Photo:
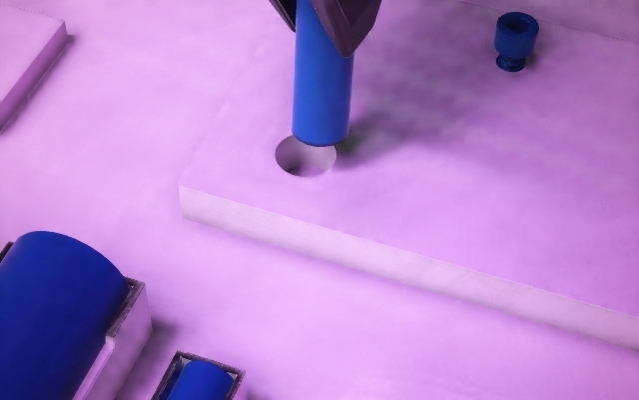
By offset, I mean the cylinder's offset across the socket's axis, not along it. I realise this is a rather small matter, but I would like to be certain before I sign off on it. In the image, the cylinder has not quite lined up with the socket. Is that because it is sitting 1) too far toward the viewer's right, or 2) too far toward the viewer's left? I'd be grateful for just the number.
1
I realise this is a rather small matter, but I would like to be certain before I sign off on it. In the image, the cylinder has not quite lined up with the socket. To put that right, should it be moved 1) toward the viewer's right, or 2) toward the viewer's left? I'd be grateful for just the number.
2
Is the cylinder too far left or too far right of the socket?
right
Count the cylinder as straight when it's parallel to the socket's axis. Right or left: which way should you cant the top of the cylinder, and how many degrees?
Left, 2.0 degrees
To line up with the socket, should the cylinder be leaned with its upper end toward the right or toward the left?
Its upper end should be leaned toward the left.
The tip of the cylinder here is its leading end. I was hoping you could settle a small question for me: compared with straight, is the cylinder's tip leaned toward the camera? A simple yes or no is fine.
Yes
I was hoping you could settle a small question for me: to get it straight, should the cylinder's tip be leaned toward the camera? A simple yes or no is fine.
No
